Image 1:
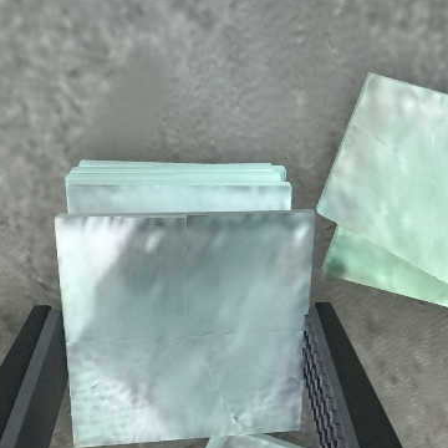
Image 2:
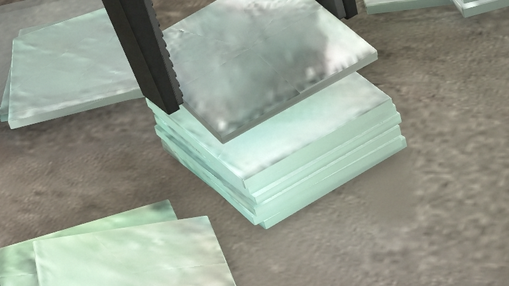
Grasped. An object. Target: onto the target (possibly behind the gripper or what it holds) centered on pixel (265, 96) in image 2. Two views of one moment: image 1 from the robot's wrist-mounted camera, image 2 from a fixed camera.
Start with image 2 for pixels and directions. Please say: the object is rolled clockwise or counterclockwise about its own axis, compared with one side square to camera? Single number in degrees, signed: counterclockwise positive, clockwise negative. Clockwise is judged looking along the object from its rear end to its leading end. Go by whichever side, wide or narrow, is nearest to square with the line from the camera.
24

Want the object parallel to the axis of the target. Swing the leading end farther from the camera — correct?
No
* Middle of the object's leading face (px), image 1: (186, 332)
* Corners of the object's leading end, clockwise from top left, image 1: (54, 208), (313, 209), (297, 434), (76, 437)
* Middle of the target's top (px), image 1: (184, 299)

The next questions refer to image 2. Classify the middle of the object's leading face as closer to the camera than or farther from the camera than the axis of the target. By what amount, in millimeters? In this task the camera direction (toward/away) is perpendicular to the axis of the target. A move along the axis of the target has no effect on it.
0 mm

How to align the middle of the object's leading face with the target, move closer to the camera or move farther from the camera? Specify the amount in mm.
0 mm
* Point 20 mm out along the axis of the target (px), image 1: (184, 335)
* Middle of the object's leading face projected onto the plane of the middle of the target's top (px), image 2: (263, 97)
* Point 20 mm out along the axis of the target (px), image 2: (252, 51)
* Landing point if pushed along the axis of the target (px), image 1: (187, 300)
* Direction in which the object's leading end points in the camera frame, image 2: [0.17, 0.75, 0.64]
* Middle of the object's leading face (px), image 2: (251, 55)

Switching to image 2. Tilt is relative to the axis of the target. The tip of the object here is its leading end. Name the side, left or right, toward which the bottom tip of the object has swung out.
left
